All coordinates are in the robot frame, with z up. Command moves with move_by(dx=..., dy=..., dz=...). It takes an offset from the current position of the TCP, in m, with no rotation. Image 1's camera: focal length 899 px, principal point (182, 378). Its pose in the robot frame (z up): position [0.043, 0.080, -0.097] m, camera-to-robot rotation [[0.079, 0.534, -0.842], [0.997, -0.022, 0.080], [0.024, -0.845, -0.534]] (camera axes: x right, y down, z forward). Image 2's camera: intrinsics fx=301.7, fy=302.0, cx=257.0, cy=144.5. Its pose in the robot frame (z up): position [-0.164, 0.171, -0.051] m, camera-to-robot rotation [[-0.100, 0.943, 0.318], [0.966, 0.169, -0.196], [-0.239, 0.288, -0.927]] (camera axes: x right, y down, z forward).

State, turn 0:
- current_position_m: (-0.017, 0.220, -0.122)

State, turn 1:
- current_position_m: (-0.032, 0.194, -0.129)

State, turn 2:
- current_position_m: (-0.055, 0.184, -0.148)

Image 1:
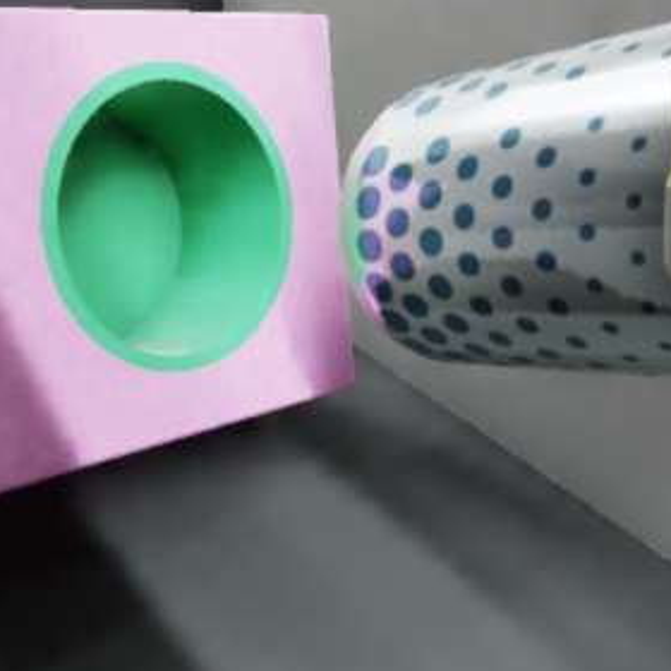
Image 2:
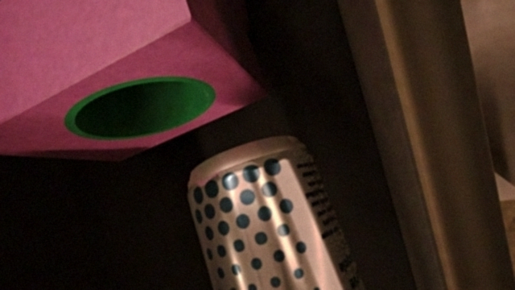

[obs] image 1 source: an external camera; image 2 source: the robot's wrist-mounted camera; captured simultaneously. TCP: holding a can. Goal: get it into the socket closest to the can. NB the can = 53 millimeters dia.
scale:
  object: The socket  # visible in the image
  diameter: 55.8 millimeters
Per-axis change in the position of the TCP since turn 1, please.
(-0.023, -0.010, -0.019)

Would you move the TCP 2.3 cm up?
move_by(dx=0.000, dy=0.000, dz=0.023)
